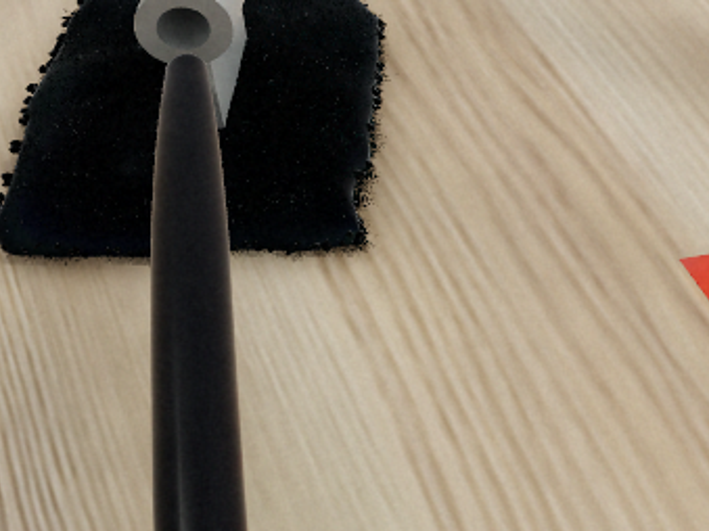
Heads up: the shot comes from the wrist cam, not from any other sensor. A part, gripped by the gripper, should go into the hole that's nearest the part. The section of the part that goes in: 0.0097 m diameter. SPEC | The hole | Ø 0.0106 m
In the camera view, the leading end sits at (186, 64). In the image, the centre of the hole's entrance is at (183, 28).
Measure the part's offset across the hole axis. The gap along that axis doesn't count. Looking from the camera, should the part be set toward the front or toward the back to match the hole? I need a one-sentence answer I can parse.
It should be set toward the back.

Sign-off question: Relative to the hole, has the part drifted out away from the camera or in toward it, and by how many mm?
In toward the camera, 3 mm

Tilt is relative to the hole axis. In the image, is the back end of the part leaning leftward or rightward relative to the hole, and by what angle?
Rightward, 8.8°

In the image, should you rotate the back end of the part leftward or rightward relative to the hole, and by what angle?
Leftward, 8.8°

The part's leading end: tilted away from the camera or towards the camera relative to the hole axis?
Away

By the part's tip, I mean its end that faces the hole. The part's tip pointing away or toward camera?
away
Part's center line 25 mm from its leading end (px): (187, 139)
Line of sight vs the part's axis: 31.8°
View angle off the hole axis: 35.1°
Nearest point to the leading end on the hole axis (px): (168, 73)
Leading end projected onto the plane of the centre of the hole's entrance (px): (200, 20)
